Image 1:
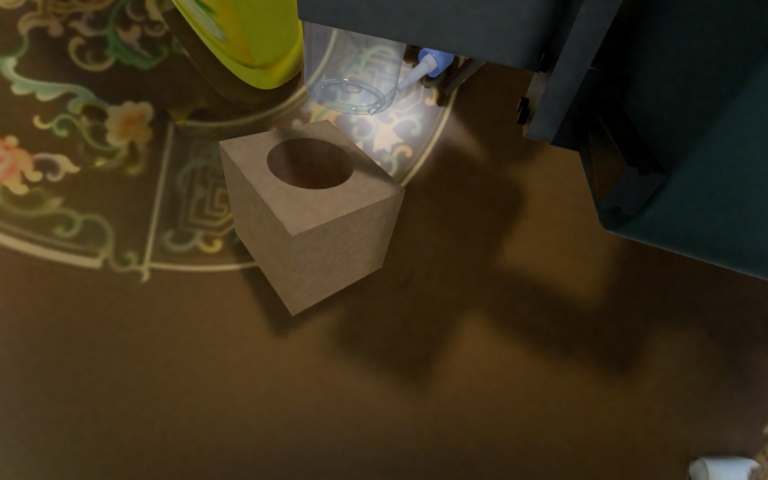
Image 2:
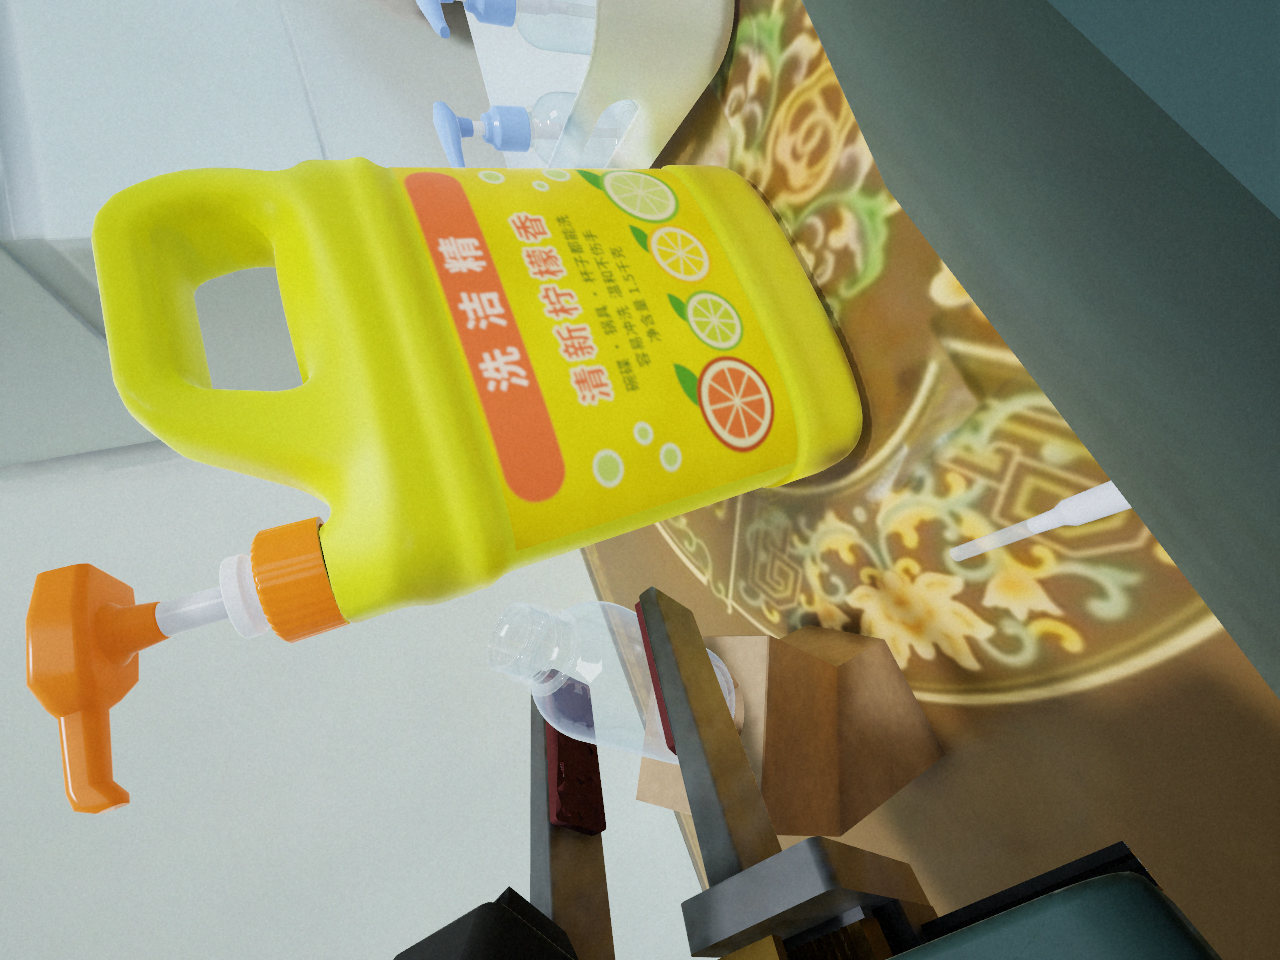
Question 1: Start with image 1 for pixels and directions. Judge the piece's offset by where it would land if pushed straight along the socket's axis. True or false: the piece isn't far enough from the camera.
False
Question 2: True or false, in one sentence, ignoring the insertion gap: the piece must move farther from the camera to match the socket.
False, it must not move farther from the camera.
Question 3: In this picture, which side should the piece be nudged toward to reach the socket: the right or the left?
It should be nudged toward the left.
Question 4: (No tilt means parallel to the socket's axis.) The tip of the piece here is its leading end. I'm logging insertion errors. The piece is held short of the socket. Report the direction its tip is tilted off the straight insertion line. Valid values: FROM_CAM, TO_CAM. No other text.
TO_CAM
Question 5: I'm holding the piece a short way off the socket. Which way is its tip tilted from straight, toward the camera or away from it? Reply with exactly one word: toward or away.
toward
